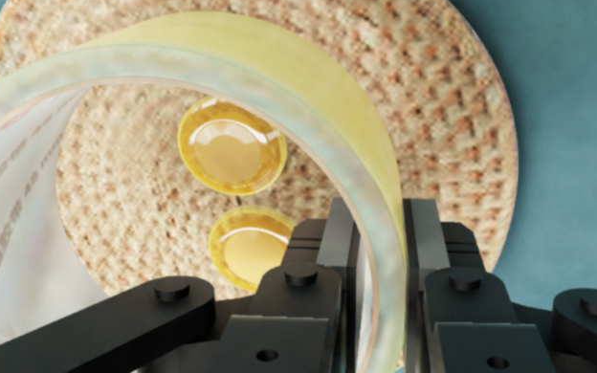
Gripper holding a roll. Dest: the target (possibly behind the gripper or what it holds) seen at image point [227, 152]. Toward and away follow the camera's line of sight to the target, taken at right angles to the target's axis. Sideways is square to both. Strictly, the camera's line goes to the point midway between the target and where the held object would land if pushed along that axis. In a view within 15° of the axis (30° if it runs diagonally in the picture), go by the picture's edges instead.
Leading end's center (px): (215, 198)
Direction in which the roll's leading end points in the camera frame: [0.03, -0.29, 0.96]
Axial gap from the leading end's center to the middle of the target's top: 23 mm
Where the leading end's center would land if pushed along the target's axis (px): (242, 154)
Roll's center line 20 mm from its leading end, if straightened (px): (186, 245)
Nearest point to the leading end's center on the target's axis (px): (198, 196)
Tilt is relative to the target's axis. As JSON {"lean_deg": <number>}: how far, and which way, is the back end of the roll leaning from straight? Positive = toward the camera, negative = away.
{"lean_deg": 14}
